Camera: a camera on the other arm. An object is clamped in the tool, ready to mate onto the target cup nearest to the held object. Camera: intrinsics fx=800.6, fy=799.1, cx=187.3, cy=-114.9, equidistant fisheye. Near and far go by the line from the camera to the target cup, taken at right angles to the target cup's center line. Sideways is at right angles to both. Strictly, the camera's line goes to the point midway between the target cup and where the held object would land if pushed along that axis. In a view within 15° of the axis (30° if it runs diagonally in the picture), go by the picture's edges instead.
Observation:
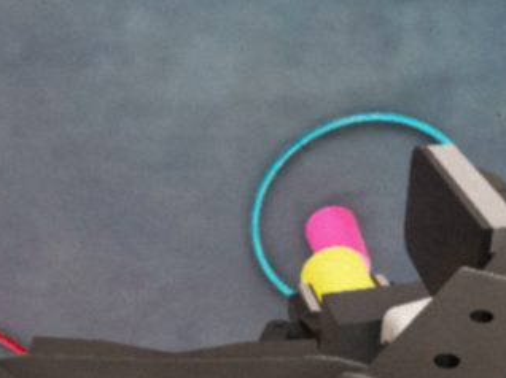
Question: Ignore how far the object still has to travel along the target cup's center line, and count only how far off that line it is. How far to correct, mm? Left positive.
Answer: -8 mm
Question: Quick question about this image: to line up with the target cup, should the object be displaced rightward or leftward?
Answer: It should be displaced rightward.
